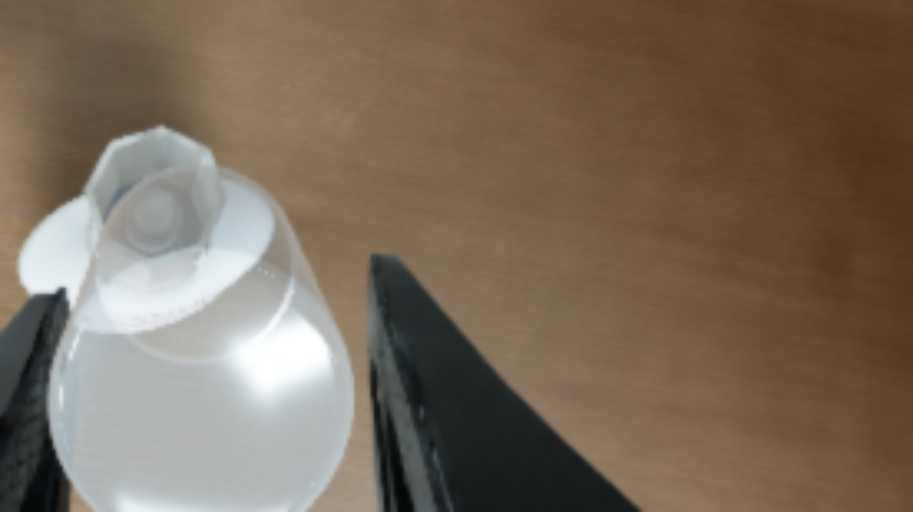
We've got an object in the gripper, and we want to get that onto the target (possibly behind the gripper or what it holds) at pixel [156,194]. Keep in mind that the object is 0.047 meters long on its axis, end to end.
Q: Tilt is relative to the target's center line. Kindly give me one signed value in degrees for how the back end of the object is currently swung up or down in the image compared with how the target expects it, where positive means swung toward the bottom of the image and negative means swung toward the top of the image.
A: +24°
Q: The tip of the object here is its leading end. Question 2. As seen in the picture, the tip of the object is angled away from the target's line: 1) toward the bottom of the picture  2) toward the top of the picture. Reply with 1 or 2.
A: 2
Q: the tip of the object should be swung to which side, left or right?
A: left
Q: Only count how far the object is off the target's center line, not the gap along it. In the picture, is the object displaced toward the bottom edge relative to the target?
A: Yes
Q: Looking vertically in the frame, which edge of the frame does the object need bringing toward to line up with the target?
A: The top edge
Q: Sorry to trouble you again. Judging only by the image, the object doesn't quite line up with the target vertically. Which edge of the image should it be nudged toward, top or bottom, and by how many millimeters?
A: Top, 14.5 mm
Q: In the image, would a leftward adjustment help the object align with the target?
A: Yes
